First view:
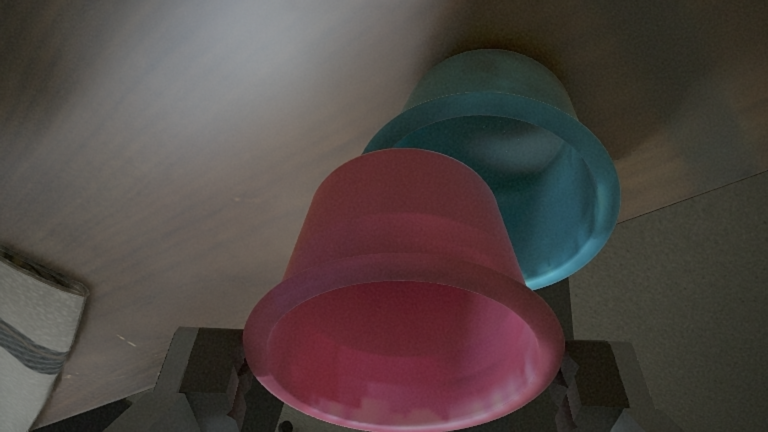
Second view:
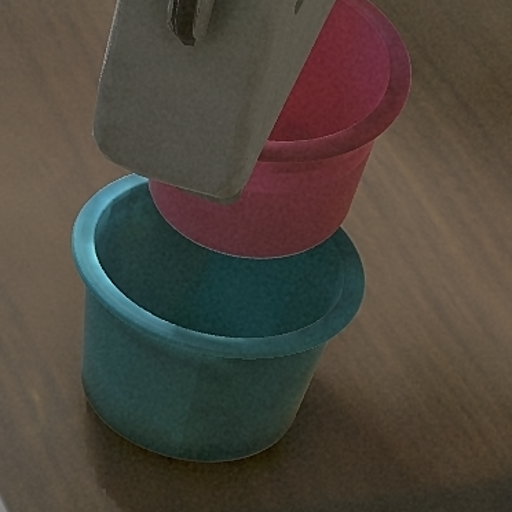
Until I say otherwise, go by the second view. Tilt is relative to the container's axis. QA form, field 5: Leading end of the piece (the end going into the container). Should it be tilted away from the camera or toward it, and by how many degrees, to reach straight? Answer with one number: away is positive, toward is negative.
-8°
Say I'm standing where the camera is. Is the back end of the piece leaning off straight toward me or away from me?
Toward
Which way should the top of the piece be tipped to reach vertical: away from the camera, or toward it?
away
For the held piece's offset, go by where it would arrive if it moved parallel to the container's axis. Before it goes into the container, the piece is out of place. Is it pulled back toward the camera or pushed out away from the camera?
Pushed out
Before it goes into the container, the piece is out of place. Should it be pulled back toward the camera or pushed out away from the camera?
Pulled back
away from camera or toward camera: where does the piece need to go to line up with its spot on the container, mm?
toward camera, 20.8 mm
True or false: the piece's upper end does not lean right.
true
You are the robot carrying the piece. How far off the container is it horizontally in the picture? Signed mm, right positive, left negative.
+3.3 mm
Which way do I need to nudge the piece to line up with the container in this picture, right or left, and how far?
Left, 3.3 mm
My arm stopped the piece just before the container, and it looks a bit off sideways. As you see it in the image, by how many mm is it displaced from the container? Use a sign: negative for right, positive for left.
-3.3 mm
